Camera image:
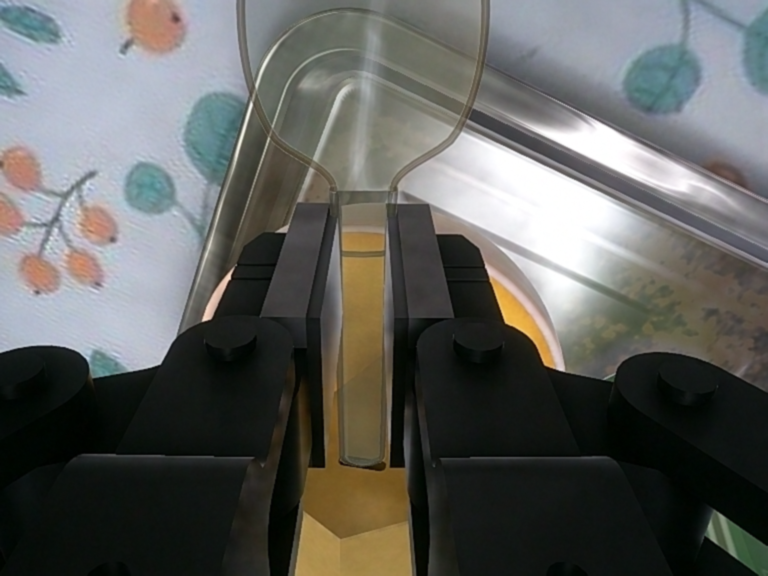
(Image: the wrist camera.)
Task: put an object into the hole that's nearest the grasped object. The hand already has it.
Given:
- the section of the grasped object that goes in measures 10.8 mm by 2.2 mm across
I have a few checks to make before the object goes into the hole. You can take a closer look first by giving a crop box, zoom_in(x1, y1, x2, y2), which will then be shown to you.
zoom_in(230, 326, 480, 576)
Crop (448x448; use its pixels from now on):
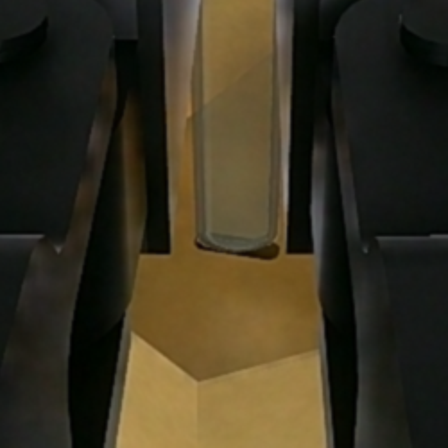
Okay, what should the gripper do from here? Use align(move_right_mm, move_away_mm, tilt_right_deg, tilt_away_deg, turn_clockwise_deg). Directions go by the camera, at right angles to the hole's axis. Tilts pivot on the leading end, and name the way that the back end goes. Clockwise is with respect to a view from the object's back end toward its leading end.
align(0.0, 6.9, 1, 18, 13)
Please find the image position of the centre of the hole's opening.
[236, 245]
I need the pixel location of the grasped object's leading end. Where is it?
[237, 248]
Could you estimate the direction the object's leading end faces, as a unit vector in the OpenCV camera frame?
[-0.03, 0.66, 0.75]
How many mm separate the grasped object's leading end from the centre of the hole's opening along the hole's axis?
6.5 mm
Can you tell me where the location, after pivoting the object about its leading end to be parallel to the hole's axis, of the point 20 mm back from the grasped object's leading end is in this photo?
[239, 133]
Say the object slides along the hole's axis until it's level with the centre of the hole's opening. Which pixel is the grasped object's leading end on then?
[236, 282]
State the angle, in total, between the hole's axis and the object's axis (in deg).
18 degrees
